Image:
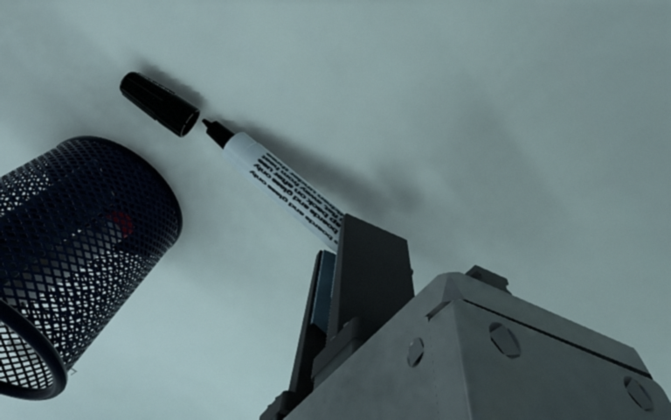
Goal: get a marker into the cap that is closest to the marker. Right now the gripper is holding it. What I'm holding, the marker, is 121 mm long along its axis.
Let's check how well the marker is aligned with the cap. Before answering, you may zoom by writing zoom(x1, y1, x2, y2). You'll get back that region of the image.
zoom(180, 80, 280, 180)
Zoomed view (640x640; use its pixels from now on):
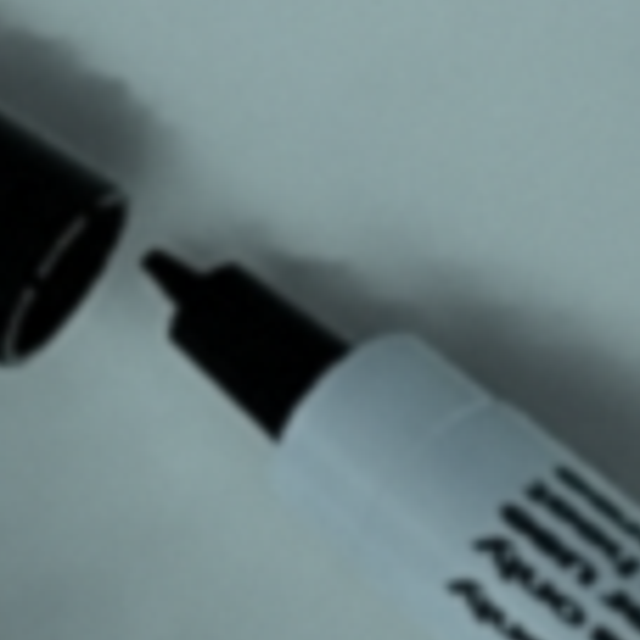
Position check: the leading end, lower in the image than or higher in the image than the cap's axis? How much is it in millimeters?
4.7 mm higher
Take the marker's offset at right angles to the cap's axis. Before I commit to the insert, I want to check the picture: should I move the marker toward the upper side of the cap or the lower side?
Move it toward the lower side in the picture.
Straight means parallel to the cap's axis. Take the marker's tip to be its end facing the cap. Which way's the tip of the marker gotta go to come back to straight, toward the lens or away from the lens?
Toward
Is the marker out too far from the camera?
Yes
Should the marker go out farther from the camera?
No
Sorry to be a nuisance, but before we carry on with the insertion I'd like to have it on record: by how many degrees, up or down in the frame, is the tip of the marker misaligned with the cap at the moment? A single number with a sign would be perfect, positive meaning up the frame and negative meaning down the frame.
+5°
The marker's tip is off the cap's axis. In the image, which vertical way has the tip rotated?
Up
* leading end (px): (151, 258)
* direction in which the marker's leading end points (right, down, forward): [-0.77, -0.63, 0.12]
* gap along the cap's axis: 2.8 mm
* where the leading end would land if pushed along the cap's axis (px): (117, 236)
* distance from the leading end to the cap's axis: 6.8 mm
